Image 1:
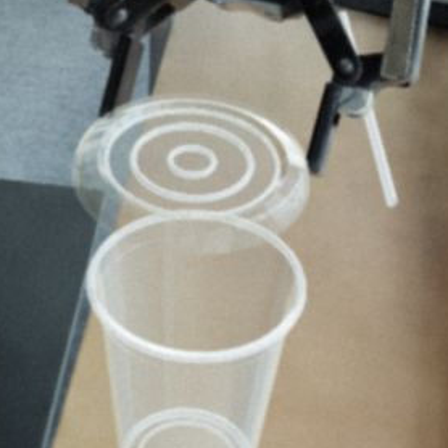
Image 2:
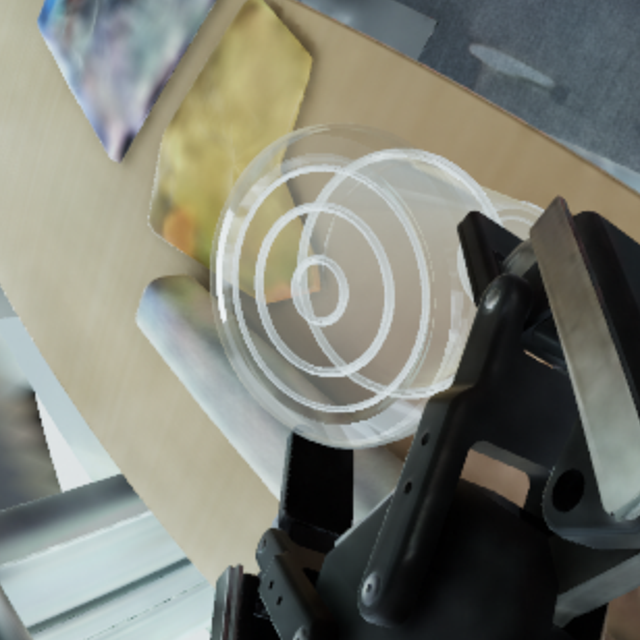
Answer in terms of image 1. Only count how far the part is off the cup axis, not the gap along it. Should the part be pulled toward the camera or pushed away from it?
pulled
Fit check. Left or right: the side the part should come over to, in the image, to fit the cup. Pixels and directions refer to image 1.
Right
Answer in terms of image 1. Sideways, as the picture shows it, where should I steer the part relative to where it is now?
Further right
